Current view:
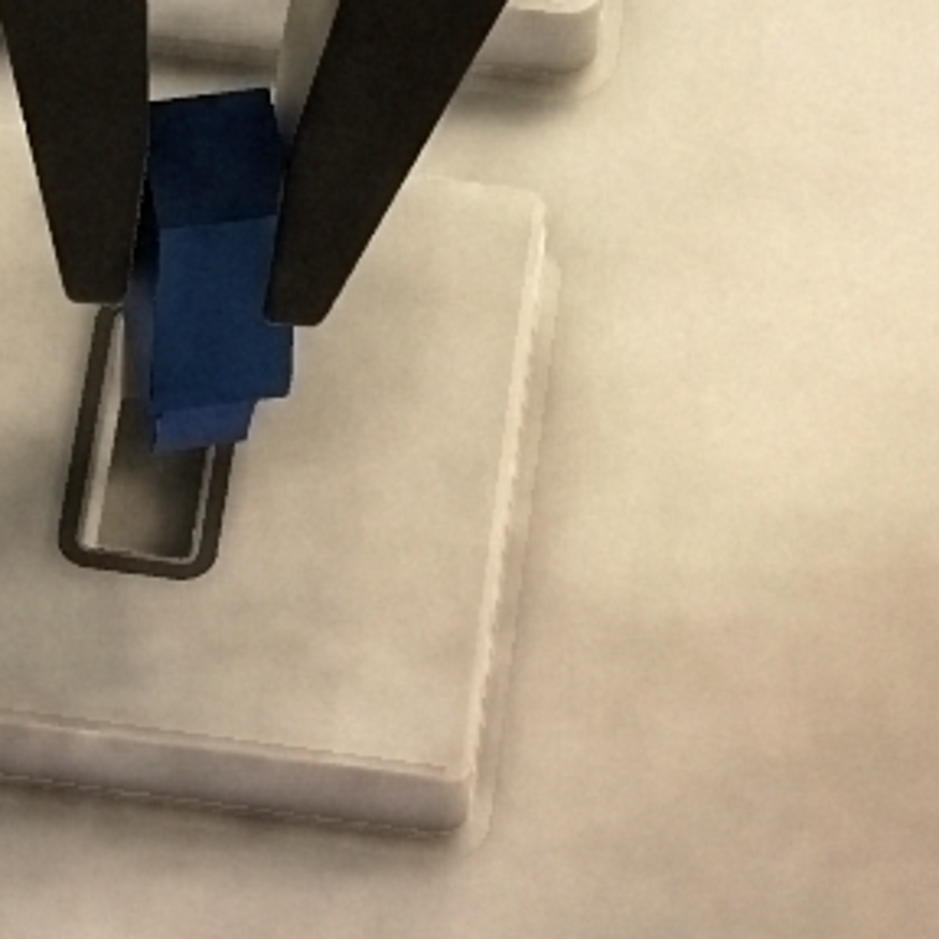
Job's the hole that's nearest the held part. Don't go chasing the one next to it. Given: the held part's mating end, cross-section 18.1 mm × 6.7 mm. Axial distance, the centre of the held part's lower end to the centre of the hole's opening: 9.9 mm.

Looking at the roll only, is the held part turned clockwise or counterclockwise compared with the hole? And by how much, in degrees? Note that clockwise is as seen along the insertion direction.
Counterclockwise, 19°
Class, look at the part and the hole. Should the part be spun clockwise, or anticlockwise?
clockwise
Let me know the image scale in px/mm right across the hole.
14.3
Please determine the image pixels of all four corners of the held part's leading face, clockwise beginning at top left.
x=103, y=220, x=197, y=209, x=246, y=441, x=151, y=453
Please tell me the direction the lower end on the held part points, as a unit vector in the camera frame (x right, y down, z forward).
[-0.04, 0.43, 0.90]
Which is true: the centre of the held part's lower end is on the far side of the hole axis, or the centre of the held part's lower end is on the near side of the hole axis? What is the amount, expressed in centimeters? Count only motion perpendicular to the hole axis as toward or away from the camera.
Far side, 0.23 cm
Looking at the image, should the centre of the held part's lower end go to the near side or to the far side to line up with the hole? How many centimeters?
Near side, 0.23 cm
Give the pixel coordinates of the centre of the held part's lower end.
x=174, y=330
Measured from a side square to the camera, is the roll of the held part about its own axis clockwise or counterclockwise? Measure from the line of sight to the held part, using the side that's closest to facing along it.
Counterclockwise
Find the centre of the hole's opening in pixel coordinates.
x=155, y=434
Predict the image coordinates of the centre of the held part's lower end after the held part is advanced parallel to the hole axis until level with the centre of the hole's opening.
x=171, y=408
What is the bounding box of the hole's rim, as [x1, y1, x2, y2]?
[81, 314, 227, 558]
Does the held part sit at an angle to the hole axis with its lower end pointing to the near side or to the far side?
Far side
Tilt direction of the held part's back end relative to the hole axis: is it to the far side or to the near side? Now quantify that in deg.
Near side, 7°
